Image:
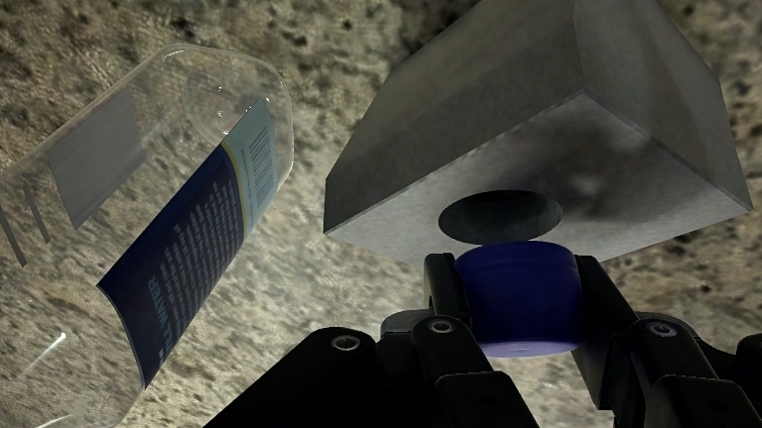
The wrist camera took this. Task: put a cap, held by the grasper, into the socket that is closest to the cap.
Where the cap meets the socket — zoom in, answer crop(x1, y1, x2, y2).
crop(420, 140, 680, 400)
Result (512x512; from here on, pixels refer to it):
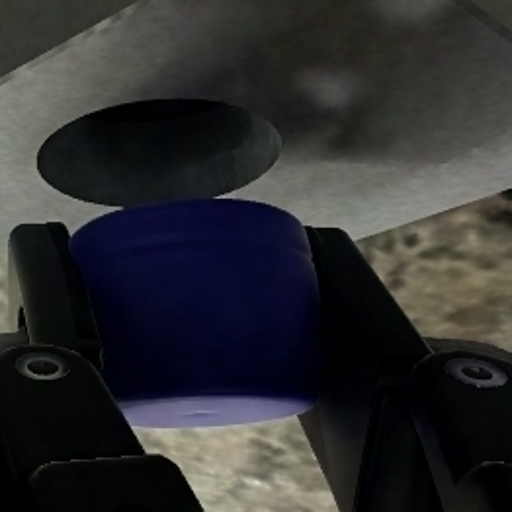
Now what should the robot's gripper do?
Swing the cap's back end 7.0° toward the viewer, pivoting on its leading end. Move the cap 2.4 mm to the left and 0.7 mm away from the viewer. Then push it straight in.
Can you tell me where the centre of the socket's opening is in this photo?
(157, 157)
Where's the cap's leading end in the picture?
(182, 230)
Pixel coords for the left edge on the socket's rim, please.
(37, 168)
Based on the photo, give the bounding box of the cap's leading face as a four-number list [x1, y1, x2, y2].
[66, 193, 301, 261]
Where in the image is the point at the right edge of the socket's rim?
(281, 146)
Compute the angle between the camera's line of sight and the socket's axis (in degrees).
63.5
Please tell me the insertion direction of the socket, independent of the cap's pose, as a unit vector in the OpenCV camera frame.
[0.01, -0.89, 0.46]
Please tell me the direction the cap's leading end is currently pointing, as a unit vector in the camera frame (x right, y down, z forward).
[-0.02, -0.93, 0.35]
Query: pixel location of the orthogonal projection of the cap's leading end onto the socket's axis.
(164, 234)
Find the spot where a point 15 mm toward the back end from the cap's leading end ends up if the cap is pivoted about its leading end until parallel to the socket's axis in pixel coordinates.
(193, 342)
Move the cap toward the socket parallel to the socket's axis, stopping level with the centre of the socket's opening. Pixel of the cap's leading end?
(174, 153)
